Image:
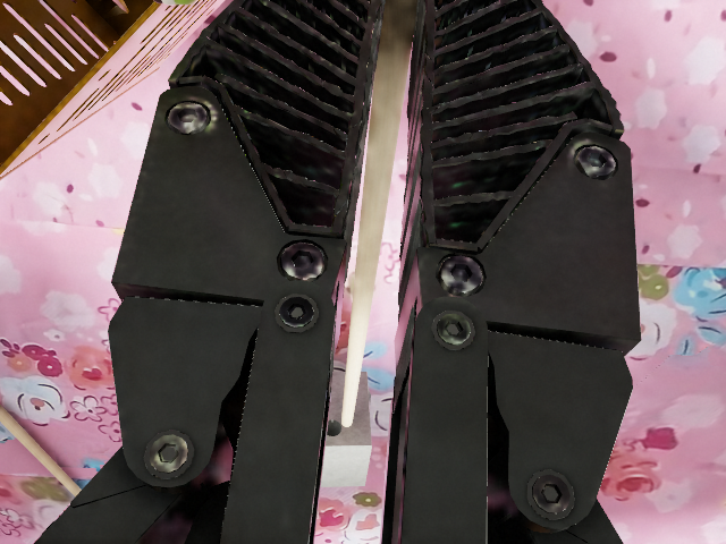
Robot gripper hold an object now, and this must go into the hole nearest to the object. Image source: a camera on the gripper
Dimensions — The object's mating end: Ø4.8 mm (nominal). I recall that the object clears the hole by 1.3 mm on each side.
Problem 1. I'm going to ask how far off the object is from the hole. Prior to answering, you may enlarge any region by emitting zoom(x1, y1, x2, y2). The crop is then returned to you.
zoom(280, 360, 400, 480)
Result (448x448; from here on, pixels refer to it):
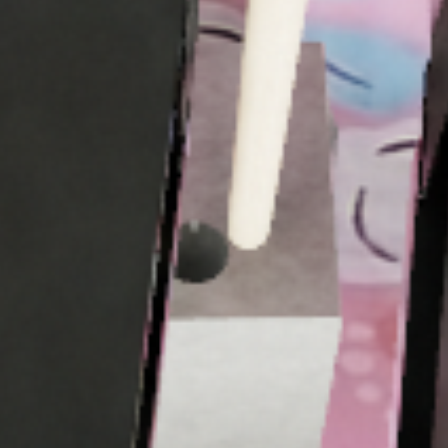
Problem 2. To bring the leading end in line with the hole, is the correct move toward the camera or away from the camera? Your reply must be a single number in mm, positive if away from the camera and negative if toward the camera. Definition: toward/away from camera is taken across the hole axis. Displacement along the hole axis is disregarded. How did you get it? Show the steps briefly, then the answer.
Leading end at (247, 233), hole at (195, 252)
Gap along the axis ≈ 1.6 mm
Pushed straight in, it lands at (247, 240)
Its miss has a component of 16.0 px away from the camera
Scale that way ≈ 8.38 px/mm
Offset = 16.0 / 8.38 = 1.9 mm
Answer: -1.9
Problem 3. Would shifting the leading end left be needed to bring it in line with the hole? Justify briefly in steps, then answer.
Leading end at (247, 233), hole at (195, 252)
Gap along the axis ≈ 1.6 mm
Pushed straight in, it lands at (247, 240)
Its miss has a component of 50.6 px right
Scale that way ≈ 9.13 px/mm
Offset = 50.6 / 9.13 = 5.5 mm
Answer: yes
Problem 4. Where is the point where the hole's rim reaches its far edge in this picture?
(198, 221)
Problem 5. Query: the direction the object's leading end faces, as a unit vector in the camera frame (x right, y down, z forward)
[-0.07, 0.58, 0.81]
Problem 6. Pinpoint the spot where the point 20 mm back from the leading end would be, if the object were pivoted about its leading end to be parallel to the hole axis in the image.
(257, 144)
